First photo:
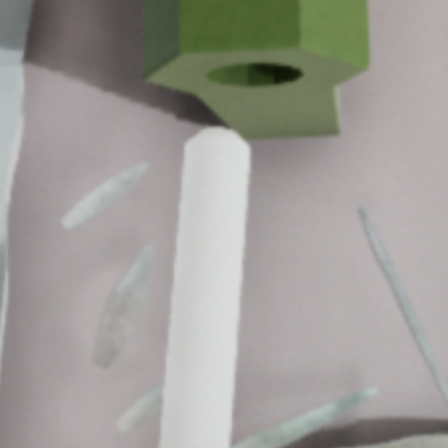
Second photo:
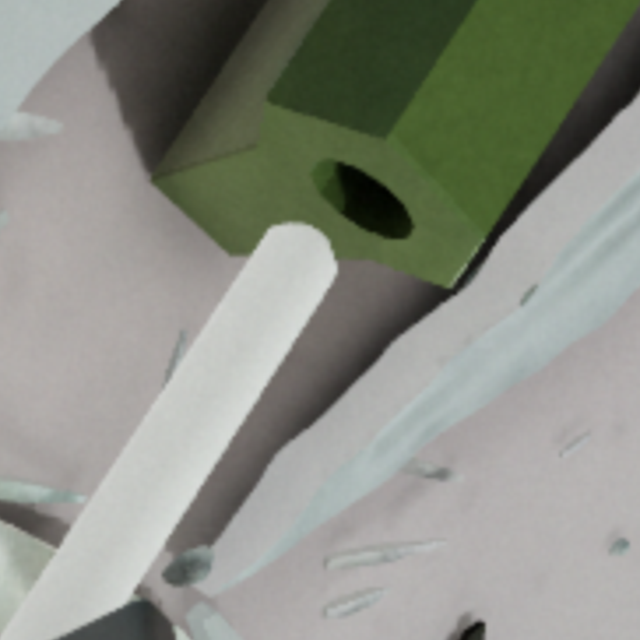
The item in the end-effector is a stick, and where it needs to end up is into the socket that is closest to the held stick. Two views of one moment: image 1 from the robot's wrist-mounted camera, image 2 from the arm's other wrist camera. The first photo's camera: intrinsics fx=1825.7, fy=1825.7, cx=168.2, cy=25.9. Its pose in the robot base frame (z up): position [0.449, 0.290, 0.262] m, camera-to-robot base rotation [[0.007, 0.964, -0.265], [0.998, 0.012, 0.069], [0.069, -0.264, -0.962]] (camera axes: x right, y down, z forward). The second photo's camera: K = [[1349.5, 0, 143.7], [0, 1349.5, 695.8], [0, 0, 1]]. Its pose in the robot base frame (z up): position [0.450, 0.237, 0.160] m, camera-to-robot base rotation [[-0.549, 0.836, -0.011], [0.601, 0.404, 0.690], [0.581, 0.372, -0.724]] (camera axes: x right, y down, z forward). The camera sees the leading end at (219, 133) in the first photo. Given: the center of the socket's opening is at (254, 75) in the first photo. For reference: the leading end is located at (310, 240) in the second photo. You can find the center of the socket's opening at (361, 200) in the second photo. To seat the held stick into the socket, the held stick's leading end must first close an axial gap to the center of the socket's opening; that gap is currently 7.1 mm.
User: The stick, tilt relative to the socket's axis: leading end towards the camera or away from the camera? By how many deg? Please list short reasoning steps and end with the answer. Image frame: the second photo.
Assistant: If it were straight, the stick would be seen about 70° from end-on
It's seen about 61° from end-on
Its rear end leans 70 - 61 = 9° towards the camera, so its leading end points away from the camera
=> 9° away
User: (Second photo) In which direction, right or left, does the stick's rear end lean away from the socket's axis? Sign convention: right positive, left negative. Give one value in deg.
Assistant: 0
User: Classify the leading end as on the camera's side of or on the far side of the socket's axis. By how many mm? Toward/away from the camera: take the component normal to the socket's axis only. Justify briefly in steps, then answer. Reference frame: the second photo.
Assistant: The second photo: leading end at (310, 240), socket at (361, 200)
The first photo: leading end at (219, 133), socket at (254, 75)
Let g be the gap along the axis, d the offset away from the second photo's camera, and s the offset to the right in the second photo
s ≈ -1.7 mm
In the second photo it looks 4.9 mm out along the axis: 0.93 g + 0.38 d = 4.9
In the first photo it looks -3.9 mm across the axis (right is positive): 0.54 d + 0.84 s = -3.9
Solving: g = 7.1 mm, d = -4.6 mm
=> 4.6 mm to the camera's side
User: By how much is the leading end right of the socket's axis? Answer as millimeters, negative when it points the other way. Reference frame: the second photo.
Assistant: -1.7
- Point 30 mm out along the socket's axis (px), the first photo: (259, 351)
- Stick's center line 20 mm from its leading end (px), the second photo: (188, 427)
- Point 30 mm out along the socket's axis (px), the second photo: (175, 482)
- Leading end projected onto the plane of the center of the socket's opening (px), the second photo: (356, 170)
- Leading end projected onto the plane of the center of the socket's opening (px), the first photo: (218, 69)
